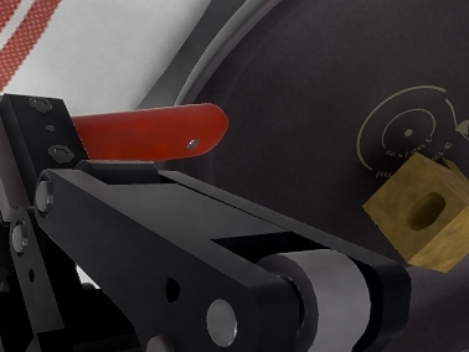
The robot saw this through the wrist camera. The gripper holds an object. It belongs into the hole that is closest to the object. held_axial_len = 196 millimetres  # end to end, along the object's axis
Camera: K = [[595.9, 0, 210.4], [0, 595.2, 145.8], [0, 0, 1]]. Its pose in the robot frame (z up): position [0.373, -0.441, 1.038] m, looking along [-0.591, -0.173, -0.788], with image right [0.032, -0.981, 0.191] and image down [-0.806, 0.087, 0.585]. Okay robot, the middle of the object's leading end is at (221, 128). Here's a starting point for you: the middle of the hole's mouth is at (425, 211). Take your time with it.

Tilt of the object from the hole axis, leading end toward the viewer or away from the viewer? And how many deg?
away, 8°

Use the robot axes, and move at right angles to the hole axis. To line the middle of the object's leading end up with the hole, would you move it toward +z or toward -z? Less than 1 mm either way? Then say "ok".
+z
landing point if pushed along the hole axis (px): (425, 207)
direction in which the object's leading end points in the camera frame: [0.69, -0.10, 0.72]
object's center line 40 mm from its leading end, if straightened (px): (128, 92)
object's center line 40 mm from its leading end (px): (129, 138)

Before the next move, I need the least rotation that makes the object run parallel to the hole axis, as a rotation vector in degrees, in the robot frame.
[-11, 12, -12]

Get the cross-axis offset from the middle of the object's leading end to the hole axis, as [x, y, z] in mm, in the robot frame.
[-1.2, 0.3, 1.8]

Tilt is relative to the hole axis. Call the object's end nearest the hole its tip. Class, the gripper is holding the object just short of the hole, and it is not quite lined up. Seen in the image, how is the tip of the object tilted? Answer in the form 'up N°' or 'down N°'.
up 18°

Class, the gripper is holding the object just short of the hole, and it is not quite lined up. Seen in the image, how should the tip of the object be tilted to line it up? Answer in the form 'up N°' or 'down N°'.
down 18°
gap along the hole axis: 0.152 m
